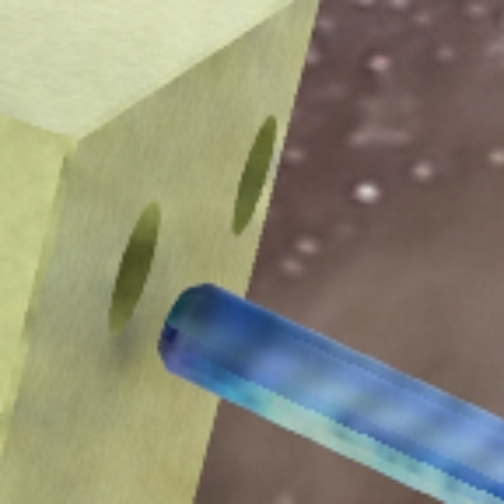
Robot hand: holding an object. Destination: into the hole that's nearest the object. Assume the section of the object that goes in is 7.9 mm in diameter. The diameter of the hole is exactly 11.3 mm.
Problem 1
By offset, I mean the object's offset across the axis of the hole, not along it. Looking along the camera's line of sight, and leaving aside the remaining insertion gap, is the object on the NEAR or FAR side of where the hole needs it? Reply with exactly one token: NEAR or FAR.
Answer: FAR
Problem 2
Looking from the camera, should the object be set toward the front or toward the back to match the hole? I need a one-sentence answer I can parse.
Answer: It should be set toward the front.
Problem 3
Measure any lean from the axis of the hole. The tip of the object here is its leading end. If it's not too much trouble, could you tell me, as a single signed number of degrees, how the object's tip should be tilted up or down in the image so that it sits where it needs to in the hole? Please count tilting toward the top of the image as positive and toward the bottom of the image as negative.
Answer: -7°
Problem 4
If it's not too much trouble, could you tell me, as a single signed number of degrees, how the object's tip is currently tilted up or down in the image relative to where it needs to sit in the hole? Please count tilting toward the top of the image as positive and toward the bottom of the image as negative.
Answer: +7°
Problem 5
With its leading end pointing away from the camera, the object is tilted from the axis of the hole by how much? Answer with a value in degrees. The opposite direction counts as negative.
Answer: +1
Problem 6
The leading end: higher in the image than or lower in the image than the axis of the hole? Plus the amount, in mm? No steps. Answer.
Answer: lower, 3.0 mm
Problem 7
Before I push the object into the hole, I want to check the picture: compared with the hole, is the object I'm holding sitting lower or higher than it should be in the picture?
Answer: lower
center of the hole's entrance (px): (134, 268)
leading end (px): (173, 320)
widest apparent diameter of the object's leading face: 98 px
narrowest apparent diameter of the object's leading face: 21 px
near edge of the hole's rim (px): (120, 263)
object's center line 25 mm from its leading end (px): (456, 452)
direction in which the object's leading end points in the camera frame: [-0.88, -0.39, 0.27]
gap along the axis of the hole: 3.2 mm
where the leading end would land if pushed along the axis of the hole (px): (136, 308)
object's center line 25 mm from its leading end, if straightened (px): (471, 414)
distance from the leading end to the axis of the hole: 6.2 mm
